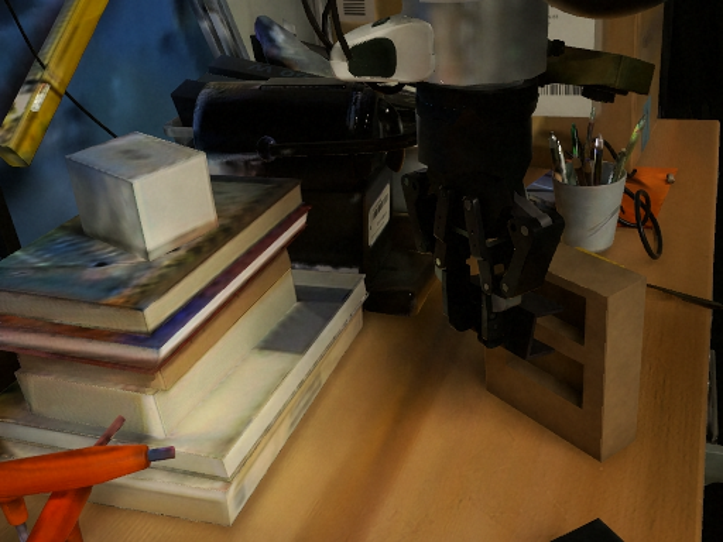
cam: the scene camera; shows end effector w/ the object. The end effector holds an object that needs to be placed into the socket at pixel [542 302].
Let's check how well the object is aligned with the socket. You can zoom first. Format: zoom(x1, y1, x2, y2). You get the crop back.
zoom(430, 230, 610, 410)
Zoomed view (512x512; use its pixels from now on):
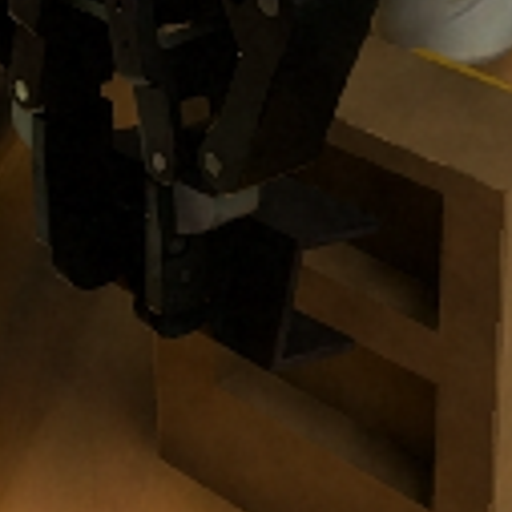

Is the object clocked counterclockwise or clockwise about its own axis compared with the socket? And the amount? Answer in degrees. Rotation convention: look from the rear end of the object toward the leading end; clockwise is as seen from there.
clockwise, 0.9°

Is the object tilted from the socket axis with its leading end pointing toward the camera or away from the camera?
away

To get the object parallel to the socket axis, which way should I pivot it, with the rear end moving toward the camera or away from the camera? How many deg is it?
away, 9.9°

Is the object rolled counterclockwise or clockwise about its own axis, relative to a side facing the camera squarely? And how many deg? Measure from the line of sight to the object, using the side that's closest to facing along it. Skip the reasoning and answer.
clockwise, 31.1°

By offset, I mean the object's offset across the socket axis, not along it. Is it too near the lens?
No

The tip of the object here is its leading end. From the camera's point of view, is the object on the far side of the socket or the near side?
The far side

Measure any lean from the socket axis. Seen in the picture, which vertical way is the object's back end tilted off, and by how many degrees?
Up, 10.2°

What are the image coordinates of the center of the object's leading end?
(257, 229)

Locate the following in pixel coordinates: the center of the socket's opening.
(320, 206)

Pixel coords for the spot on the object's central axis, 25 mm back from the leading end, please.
(190, 244)

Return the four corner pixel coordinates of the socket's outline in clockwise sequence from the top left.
(208, 88), (443, 194), (439, 333), (211, 217)

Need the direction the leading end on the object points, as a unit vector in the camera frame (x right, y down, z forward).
[0.80, -0.12, 0.59]

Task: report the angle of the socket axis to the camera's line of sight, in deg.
51.3°

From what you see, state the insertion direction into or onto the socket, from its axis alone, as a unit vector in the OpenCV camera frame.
[0.81, -0.34, 0.48]

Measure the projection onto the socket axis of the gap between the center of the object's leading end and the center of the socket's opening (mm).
5.6 mm

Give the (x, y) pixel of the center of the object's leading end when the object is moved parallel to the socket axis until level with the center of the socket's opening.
(273, 221)
